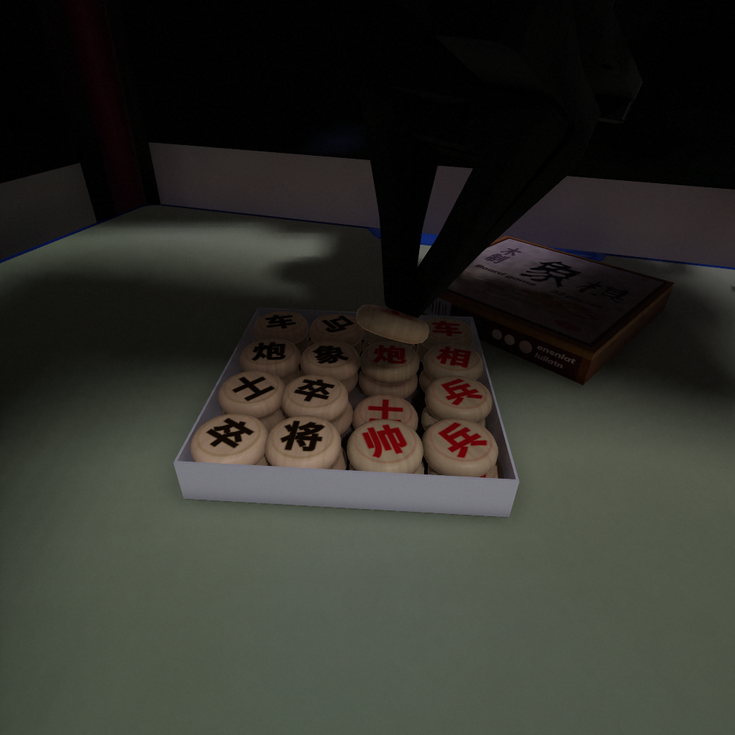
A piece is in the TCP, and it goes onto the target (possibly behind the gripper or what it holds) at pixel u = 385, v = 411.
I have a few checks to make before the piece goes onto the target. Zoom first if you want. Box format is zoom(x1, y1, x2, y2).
zoom(260, 280, 460, 480)
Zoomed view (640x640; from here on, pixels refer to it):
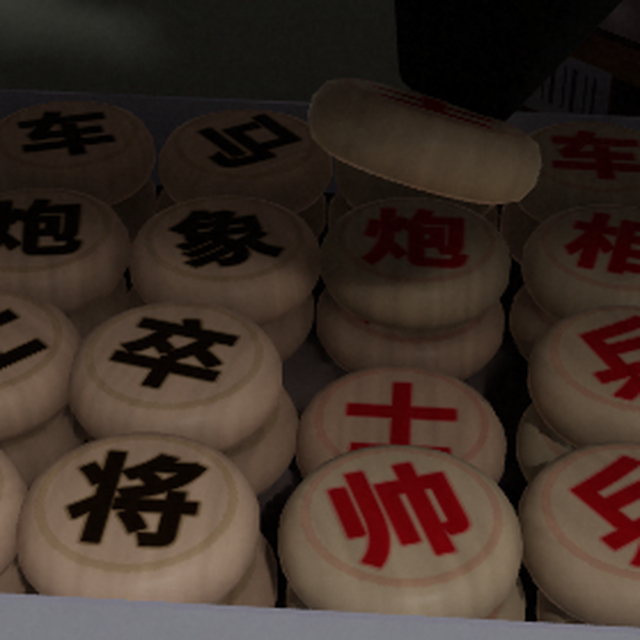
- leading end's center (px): (413, 174)
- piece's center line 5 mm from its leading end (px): (426, 132)
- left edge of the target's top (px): (302, 413)
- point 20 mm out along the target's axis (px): (409, 288)
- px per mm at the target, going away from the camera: 5.0
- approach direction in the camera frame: [-0.02, 0.83, 0.56]
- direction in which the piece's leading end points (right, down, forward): [-0.28, 0.94, 0.21]
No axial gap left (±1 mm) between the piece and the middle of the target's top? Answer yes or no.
no
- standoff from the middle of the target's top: 0.0353 m
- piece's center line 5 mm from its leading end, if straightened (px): (416, 135)
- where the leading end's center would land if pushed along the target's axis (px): (400, 418)
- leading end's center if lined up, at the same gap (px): (415, 175)
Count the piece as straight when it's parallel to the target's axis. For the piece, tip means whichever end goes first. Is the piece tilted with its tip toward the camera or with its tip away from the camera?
It's tilted 22° with its tip toward the camera.
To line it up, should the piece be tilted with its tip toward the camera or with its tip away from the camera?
Tilt it 22° with its tip away from the camera.
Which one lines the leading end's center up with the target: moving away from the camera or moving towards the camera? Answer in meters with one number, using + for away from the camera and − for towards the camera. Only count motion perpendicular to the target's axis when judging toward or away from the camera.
-0.0002
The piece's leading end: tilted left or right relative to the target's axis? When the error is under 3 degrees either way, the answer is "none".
left
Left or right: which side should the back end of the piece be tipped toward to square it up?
Left
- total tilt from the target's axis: 26 degrees
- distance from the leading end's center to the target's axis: 0.0003 m
